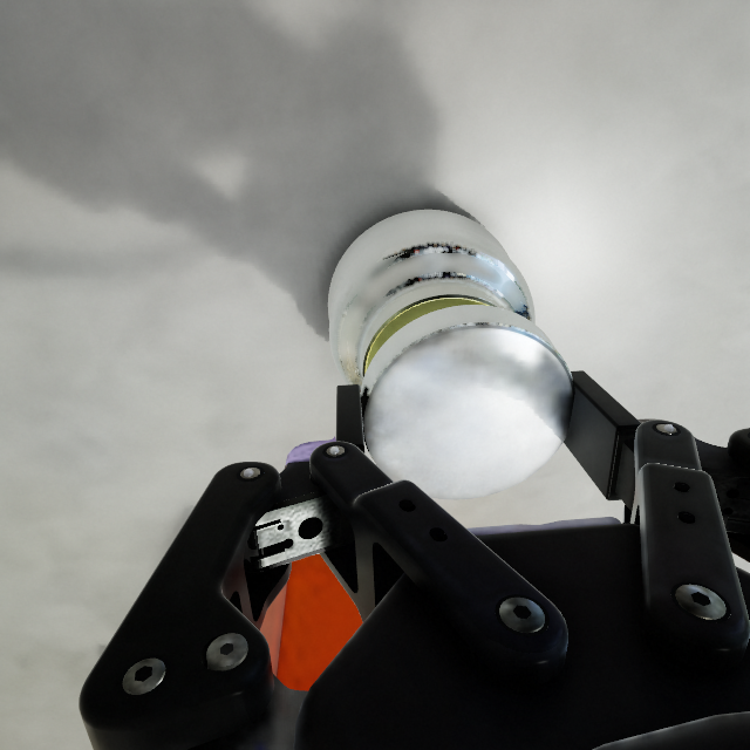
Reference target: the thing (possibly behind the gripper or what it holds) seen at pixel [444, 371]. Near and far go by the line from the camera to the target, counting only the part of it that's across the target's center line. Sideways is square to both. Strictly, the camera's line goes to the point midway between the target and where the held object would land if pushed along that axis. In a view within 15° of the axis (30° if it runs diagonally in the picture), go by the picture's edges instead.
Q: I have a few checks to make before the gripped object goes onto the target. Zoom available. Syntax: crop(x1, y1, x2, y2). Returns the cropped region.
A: crop(240, 170, 590, 520)
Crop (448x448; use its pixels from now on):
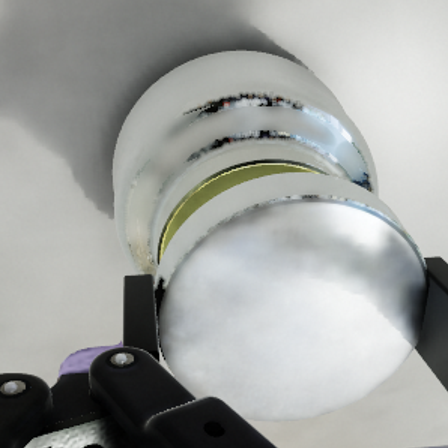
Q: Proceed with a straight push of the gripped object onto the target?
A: Not yet. Shift the gripped object 0.2 cm to the left and 0.2 cm further from the camera. Then slide it straight on.
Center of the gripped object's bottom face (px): [283, 291]
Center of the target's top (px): [262, 257]
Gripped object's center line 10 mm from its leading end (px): [292, 315]
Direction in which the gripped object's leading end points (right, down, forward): [-0.07, -0.51, 0.86]
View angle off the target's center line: 33.4°
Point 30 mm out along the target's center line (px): [284, 323]
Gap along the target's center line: 2.1 cm
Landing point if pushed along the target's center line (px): [267, 248]
